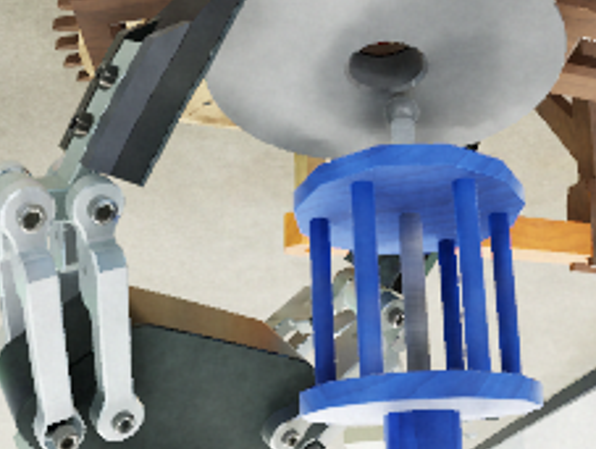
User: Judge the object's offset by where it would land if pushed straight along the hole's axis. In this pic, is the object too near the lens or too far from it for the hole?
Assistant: Too far
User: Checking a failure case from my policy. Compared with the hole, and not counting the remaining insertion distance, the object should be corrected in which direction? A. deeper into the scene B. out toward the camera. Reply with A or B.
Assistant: B
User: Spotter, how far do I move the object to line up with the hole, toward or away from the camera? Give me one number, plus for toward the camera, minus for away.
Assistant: +9 mm
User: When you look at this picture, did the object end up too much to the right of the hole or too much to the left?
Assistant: right
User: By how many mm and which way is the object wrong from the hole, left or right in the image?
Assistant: 2 mm right
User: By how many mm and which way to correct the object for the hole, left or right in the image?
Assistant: 2 mm left
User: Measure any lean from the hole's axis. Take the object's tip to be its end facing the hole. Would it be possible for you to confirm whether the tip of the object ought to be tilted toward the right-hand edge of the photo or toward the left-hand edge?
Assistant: It ought to be tilted toward the left-hand edge.
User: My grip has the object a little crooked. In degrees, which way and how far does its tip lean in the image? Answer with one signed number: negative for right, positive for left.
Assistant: -2°
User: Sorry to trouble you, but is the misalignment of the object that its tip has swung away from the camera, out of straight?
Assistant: No
